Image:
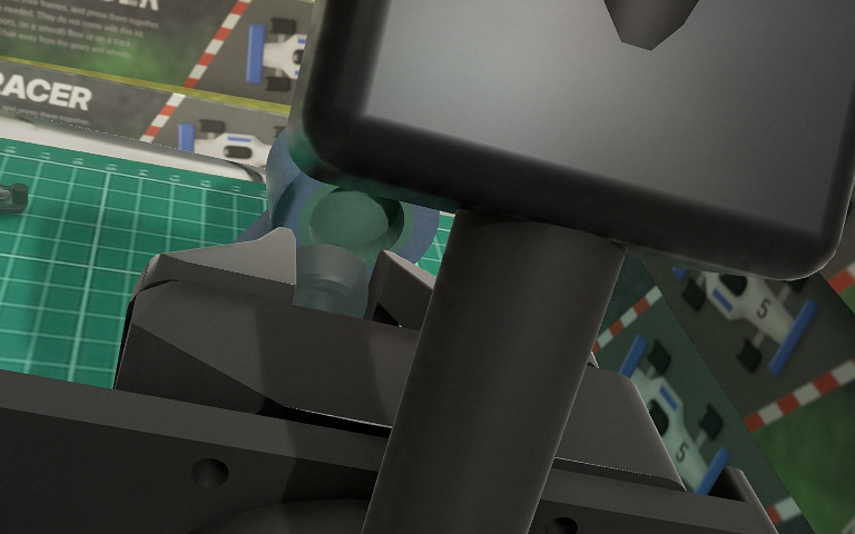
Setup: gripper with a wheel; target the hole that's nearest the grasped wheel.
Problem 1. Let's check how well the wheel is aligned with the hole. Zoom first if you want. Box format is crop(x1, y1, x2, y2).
crop(210, 130, 510, 430)
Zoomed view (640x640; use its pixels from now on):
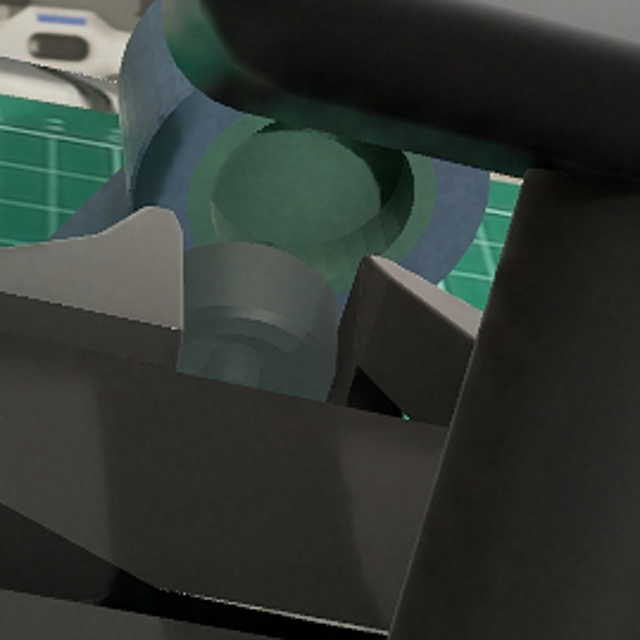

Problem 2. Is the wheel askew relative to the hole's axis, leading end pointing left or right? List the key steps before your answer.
Leading end at [239, 310]
10 mm back along its center line: [233, 378]
If it were straight, that would be at [250, 370]
The difference has a component of 18.1 px left
At about 9.84 px/mm, that's 18.1 / 9.84 = 1.8 mm
Its rear end leans asin(1.8 / 10) = 10° that way, so its leading end points right
Final answer: right

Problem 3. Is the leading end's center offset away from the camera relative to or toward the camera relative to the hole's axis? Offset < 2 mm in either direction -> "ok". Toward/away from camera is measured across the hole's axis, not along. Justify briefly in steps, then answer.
Leading end at [239, 310], hole at [313, 200]
Gap along the axis ≈ 21.1 mm
Pushed straight in, it lands at [220, 198]
Its miss has a component of 20.1 px toward the camera
Scale that way ≈ 7.07 px/mm
Offset = 20.1 / 7.07 = 2.8 mm
Final answer: toward

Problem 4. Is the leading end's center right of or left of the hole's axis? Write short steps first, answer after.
Leading end at [239, 310], hole at [313, 200]
Gap along the axis ≈ 21.1 mm
Pushed straight in, it lands at [220, 198]
Its miss has a component of 90.9 px left
Scale that way ≈ 8.72 px/mm
Offset = 90.9 / 8.72 = 10.4 mm
Final answer: left
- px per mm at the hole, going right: 8.6
